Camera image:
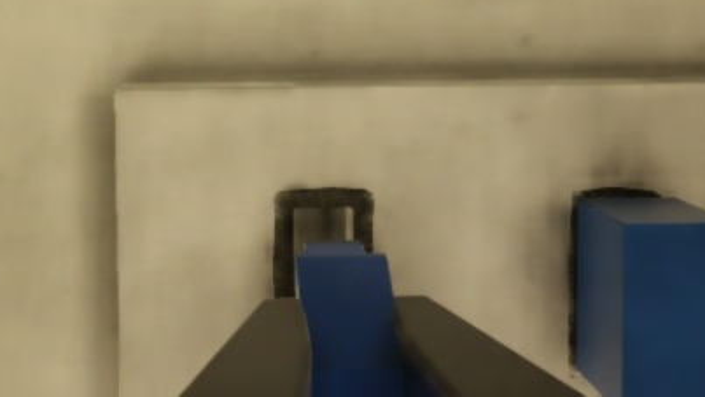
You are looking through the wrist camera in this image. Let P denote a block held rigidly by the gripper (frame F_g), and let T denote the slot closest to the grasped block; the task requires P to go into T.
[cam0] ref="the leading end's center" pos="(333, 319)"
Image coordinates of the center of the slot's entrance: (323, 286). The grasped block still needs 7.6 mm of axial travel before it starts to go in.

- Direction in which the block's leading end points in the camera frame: [-0.01, -0.13, 0.99]
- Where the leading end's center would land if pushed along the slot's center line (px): (327, 301)
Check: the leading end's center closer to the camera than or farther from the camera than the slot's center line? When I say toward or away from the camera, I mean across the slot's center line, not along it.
Farther
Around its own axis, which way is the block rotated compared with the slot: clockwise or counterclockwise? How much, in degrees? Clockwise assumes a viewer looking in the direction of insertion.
0 deg
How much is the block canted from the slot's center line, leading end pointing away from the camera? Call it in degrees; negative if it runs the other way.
-3
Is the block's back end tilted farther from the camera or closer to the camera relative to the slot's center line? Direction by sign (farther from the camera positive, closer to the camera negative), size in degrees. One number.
3
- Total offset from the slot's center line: 1.9 mm
